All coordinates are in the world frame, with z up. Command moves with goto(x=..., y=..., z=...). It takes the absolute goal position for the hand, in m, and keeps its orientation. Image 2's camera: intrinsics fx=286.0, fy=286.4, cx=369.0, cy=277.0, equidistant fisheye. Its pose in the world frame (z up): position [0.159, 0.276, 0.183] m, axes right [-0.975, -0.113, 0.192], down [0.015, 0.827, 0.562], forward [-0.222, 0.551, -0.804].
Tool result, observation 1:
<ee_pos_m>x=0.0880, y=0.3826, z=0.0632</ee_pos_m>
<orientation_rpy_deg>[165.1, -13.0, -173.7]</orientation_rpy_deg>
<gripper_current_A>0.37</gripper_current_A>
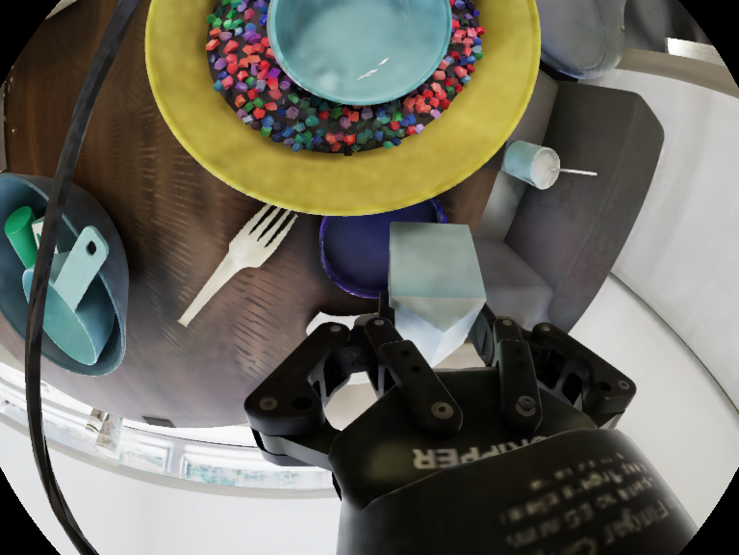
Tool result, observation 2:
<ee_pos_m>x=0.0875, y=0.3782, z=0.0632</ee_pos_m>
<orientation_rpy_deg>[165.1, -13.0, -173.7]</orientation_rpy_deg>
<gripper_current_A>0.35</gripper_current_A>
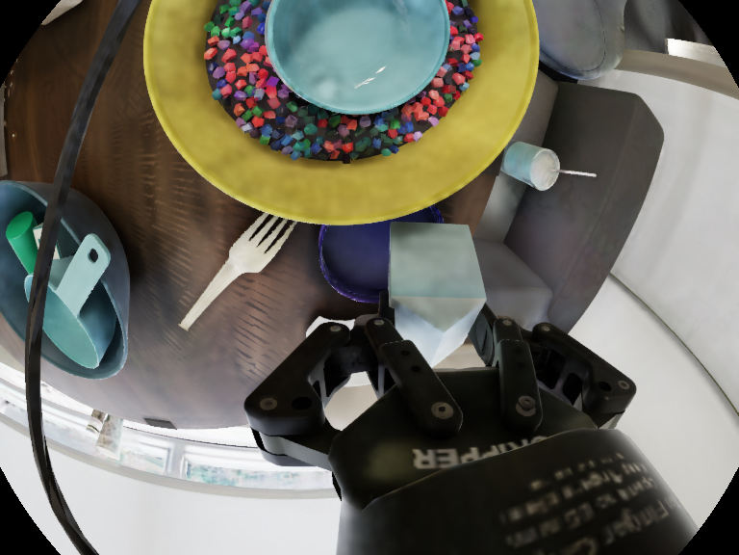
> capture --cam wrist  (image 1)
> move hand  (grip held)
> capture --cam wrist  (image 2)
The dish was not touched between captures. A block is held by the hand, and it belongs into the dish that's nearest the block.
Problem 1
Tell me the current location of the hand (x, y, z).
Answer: x=0.0875, y=0.3782, z=0.0632

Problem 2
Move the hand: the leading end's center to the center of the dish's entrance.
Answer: goto(x=0.1102, y=0.3864, z=0.0490)

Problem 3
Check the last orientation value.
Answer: [165.1, -13.0, -173.7]

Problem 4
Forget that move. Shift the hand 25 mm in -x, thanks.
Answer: goto(x=0.0625, y=0.3782, z=0.0632)
